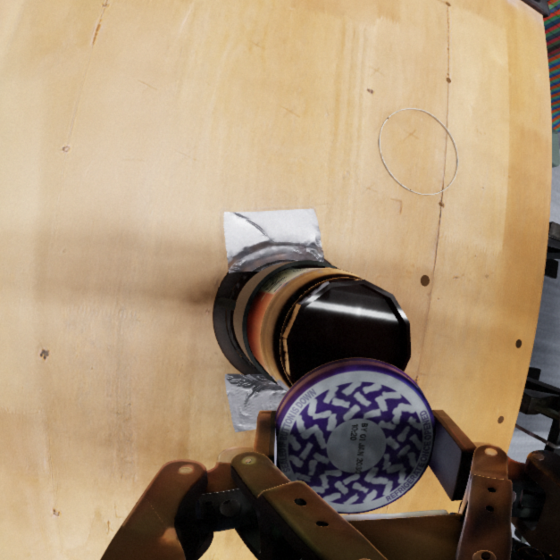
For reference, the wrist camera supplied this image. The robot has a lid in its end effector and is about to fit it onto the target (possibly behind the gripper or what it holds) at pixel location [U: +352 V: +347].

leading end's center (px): [353, 436]
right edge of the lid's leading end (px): [430, 436]
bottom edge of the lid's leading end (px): [347, 504]
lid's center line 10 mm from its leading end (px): [357, 447]
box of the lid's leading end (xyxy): [271, 357, 430, 504]
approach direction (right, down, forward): [-0.22, -0.25, 0.94]
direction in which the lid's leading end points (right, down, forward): [0.01, -0.31, 0.95]
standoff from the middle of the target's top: 20.5 mm
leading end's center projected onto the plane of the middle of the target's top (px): [336, 420]
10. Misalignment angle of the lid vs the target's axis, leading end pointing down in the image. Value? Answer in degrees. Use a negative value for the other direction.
-3
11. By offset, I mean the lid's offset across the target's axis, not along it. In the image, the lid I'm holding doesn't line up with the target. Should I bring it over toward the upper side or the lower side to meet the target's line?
upper
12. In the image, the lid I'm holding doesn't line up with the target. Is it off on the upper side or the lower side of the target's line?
lower
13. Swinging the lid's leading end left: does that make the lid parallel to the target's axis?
yes
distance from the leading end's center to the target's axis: 33.7 mm
